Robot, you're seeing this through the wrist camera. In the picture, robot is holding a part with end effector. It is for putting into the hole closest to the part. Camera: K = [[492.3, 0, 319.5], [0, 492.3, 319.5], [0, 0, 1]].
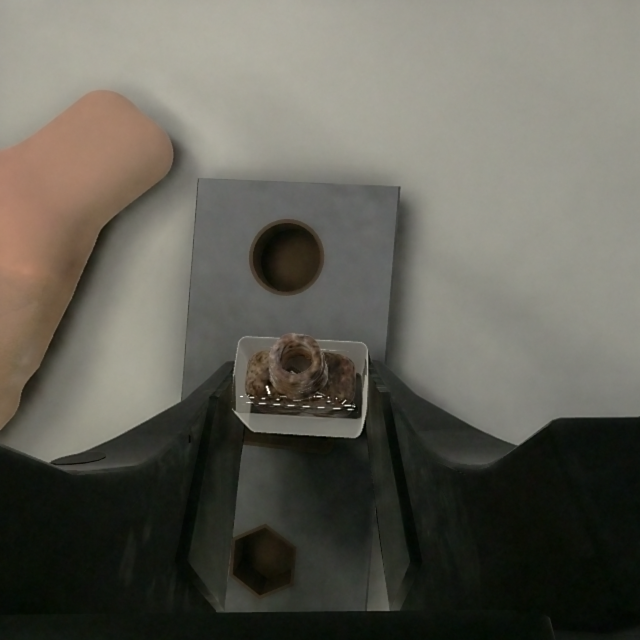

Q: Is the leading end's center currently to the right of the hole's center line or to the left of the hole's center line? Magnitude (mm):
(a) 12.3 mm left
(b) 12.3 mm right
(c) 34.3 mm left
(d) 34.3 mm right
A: b
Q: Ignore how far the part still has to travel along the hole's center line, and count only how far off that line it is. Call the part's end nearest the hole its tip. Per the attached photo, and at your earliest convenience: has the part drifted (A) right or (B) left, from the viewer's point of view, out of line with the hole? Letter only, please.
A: A
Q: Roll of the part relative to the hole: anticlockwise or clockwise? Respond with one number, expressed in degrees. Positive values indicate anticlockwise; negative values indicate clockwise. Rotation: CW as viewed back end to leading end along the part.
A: 3
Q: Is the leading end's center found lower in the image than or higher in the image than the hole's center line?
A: Higher
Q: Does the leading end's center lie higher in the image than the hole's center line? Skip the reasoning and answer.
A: Yes
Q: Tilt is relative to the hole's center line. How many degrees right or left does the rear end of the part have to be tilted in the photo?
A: 6° left.
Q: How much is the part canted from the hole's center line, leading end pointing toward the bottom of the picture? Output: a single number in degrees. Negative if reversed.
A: 23
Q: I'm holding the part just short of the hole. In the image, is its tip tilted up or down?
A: Down
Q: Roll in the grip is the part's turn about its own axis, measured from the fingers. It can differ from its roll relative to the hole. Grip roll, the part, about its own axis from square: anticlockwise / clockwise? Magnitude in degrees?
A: 5 deg clockwise
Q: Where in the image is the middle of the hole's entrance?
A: (274, 409)
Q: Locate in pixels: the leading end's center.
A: (306, 403)
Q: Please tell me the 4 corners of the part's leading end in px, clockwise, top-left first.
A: (255, 369), (363, 374), (361, 439), (248, 432)
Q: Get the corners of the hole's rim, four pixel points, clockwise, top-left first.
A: (223, 370), (332, 380), (326, 450), (218, 437)
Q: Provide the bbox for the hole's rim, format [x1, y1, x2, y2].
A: [218, 370, 332, 450]
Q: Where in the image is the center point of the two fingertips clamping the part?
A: (303, 352)
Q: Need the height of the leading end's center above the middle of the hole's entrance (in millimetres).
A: 8.3
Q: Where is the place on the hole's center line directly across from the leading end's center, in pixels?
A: (268, 414)
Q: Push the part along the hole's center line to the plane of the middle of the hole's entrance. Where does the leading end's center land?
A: (311, 398)
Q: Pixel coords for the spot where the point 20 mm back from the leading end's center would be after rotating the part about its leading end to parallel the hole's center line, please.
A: (294, 415)
